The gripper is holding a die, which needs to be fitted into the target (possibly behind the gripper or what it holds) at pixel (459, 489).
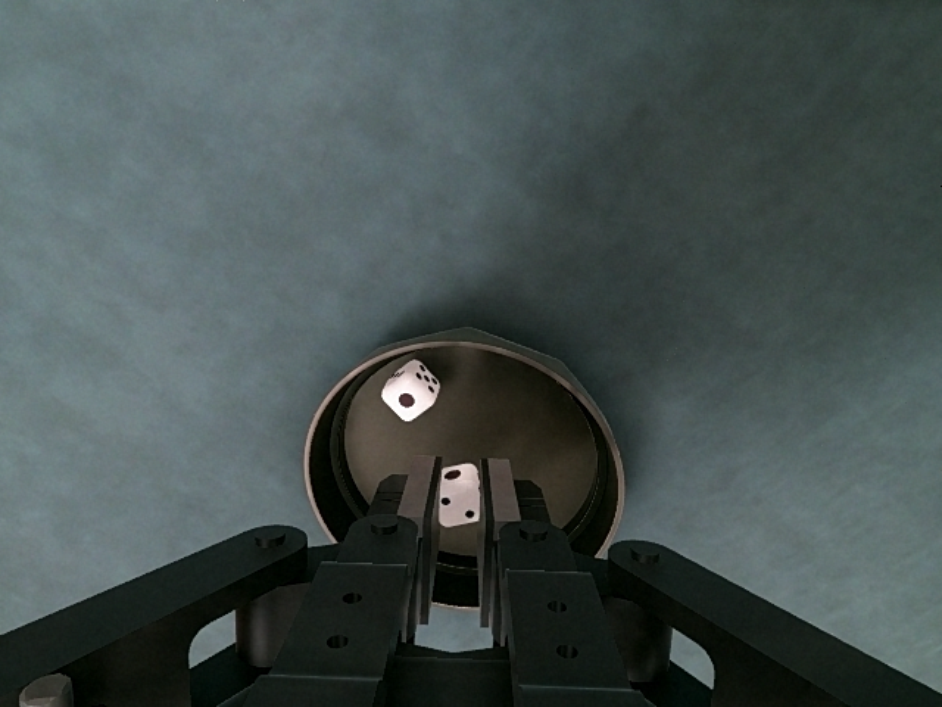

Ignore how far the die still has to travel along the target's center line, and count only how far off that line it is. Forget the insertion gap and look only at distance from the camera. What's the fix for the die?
Move it away from the camera.

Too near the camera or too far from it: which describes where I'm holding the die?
Too near the camera.

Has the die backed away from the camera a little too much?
No

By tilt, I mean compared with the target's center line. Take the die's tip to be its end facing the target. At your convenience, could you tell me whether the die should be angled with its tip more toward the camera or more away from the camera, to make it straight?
Toward

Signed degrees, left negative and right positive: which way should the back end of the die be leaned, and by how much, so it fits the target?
-6°

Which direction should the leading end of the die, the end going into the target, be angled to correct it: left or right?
right

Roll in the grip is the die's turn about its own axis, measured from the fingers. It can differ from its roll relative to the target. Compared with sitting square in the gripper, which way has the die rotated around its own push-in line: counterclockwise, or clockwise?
It has rotated counterclockwise, by 16 degrees.

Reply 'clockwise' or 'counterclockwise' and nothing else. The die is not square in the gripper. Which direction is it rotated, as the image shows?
counterclockwise

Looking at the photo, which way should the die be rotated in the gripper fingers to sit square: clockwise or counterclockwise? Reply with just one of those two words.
clockwise
